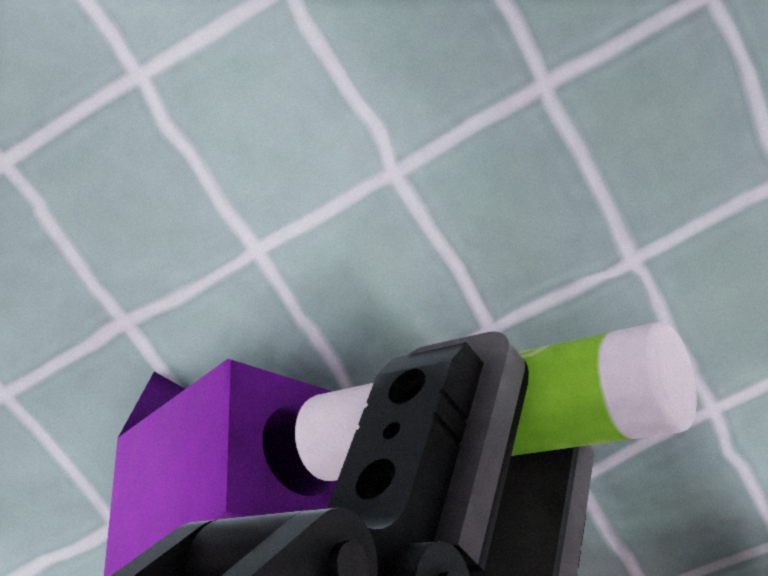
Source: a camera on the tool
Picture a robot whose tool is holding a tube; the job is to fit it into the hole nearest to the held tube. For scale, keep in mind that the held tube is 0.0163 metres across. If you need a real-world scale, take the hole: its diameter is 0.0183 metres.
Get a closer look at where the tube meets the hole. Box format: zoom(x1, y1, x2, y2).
zoom(210, 126, 660, 576)
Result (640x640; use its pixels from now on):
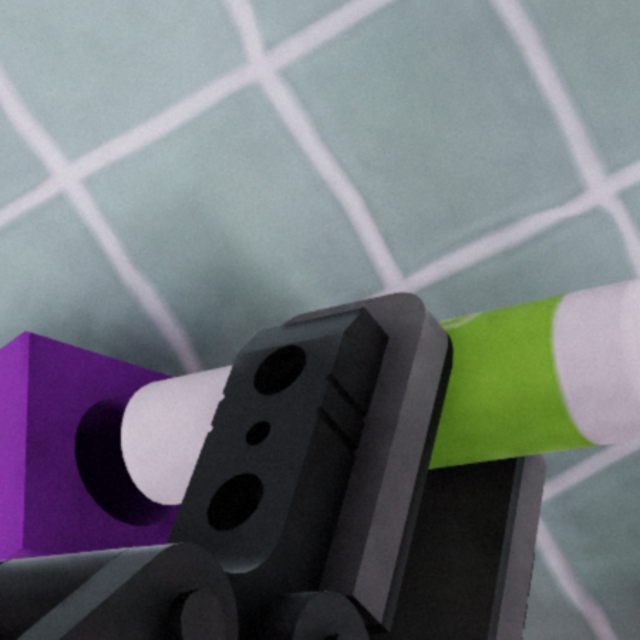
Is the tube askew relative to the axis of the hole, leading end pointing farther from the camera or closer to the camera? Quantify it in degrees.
Closer, 3°
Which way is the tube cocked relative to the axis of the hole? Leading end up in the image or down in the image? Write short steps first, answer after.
Leading end at (160, 443)
50 mm back along its center line: (492, 384)
If it were straight, that would be at (436, 289)
The difference has a component of 111.9 px down in the image
At about 9.1 px/mm, that's 111.9 / 9.1 = 12.3 mm
Its rear end leans asin(12.3 / 50) = 14° that way, so its leading end points up in the image
So: Up
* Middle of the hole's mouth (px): (130, 460)
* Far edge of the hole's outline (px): (172, 437)
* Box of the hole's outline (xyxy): [74, 397, 182, 526]
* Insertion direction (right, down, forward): [-0.65, 0.44, 0.62]
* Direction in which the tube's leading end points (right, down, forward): [-0.78, 0.23, 0.58]
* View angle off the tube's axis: 49°
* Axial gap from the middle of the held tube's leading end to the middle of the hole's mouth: 6.7 mm
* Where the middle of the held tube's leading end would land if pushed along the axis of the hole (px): (130, 460)
